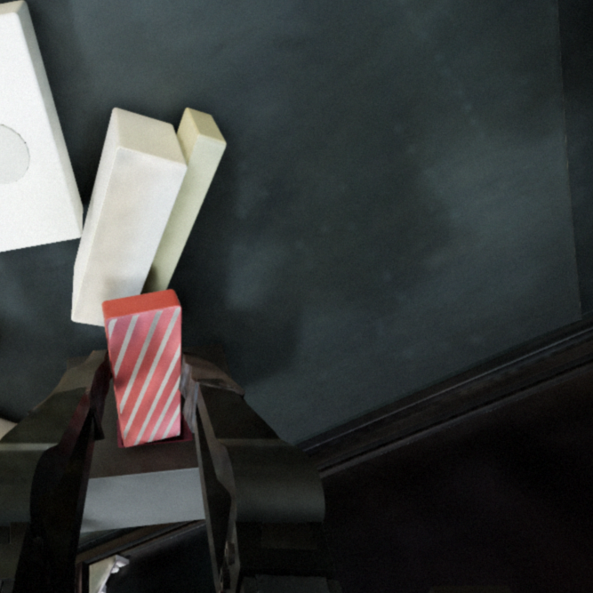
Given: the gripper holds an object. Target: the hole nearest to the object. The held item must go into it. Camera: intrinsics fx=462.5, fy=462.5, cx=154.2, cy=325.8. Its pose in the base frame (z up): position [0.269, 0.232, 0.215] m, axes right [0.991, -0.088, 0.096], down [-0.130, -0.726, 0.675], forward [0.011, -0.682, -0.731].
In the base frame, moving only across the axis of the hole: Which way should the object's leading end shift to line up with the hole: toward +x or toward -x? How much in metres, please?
+x, 0.0018 m
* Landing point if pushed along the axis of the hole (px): (150, 435)
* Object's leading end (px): (150, 432)
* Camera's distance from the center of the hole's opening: 21.0 cm
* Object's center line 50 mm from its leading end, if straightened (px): (145, 353)
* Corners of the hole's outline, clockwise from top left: (120, 420), (184, 413), (188, 439), (121, 446)

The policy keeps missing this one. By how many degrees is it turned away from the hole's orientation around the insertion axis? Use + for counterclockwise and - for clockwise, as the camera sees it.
8°

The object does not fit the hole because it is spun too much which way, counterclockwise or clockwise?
counterclockwise

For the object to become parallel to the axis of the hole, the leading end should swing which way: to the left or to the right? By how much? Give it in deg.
0 degrees

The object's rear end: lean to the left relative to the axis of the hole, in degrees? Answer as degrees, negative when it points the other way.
0
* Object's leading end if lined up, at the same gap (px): (153, 426)

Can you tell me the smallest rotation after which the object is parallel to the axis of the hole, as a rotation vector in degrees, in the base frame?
[-1, 0, 0]

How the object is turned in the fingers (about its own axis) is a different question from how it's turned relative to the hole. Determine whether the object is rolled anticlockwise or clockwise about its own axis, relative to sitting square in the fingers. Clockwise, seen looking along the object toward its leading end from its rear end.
Anticlockwise

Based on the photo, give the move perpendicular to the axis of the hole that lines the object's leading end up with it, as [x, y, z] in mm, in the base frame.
[1.8, -0.1, -3.0]
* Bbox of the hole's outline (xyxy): [120, 413, 188, 446]

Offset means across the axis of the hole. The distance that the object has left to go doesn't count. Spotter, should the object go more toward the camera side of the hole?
No

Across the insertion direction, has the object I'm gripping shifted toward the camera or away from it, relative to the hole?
It has shifted toward the camera.

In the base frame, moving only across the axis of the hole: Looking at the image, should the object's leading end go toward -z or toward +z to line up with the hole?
-z
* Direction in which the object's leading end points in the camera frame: [0.03, 0.72, 0.70]

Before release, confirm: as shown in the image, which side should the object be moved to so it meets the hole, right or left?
Right

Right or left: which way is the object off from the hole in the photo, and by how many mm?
Left, 1.7 mm
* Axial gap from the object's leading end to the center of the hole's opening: 0.0021 m

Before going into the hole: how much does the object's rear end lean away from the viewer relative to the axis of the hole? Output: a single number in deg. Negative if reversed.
-1

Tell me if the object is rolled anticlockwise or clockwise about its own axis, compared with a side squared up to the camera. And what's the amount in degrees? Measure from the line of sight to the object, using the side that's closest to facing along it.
Anticlockwise, 9 degrees

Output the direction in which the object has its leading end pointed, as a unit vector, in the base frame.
[-0.05, -1.00, -0.02]
